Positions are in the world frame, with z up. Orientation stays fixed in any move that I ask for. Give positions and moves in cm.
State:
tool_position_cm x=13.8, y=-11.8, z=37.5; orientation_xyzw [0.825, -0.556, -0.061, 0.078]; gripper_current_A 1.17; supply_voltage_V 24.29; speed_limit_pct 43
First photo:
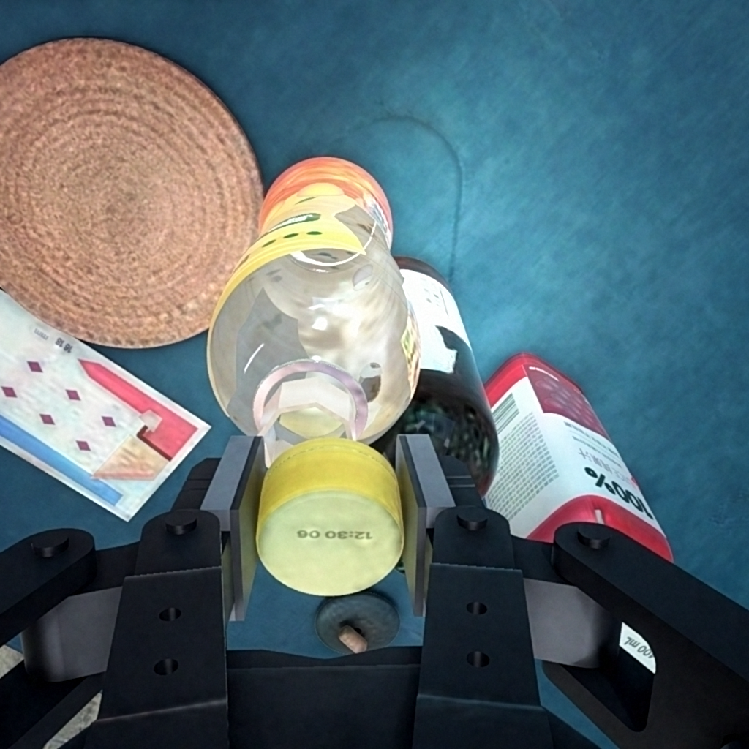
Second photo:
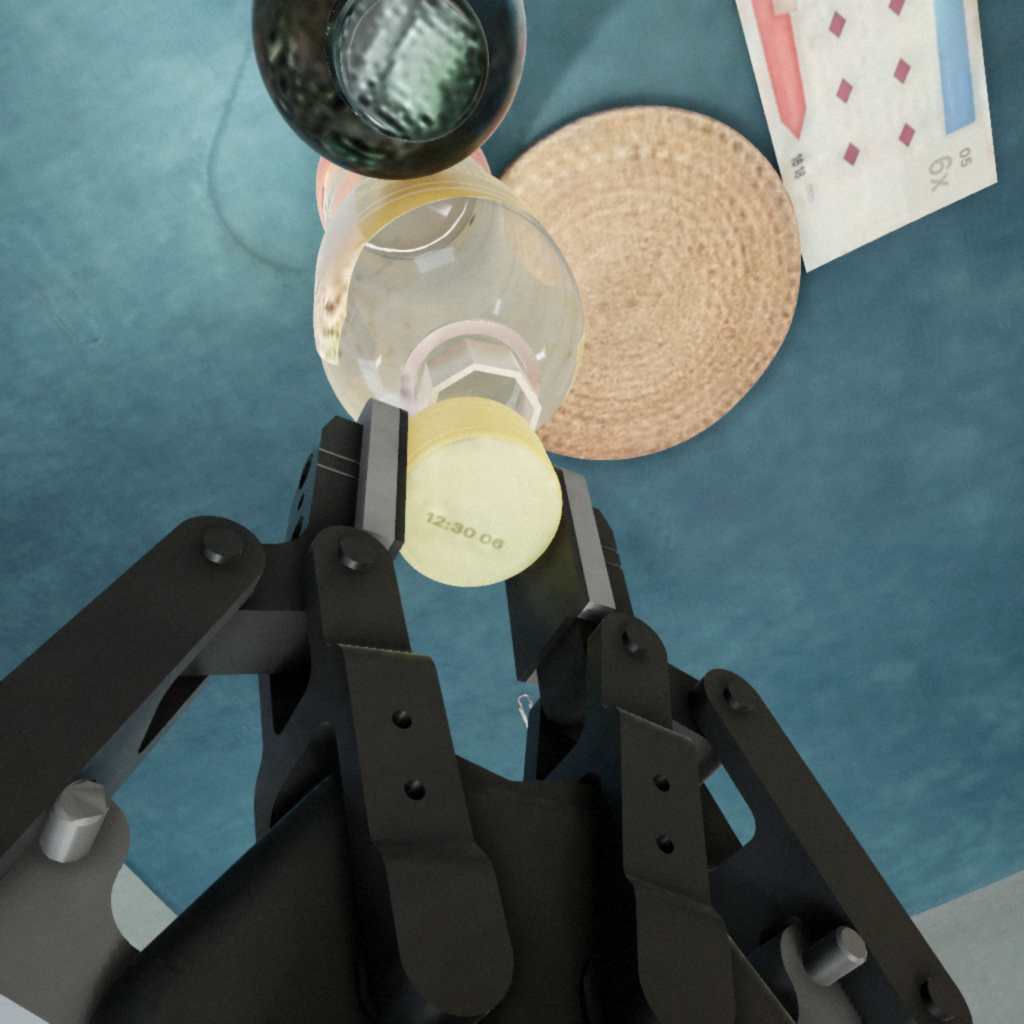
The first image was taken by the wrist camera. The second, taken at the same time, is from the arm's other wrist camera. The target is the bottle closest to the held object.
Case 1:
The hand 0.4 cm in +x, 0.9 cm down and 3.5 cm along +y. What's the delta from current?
x=0.4, y=3.5, z=-0.9

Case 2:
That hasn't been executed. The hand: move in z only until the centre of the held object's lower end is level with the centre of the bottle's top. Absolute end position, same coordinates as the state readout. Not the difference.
x=13.8, y=-11.8, z=35.3
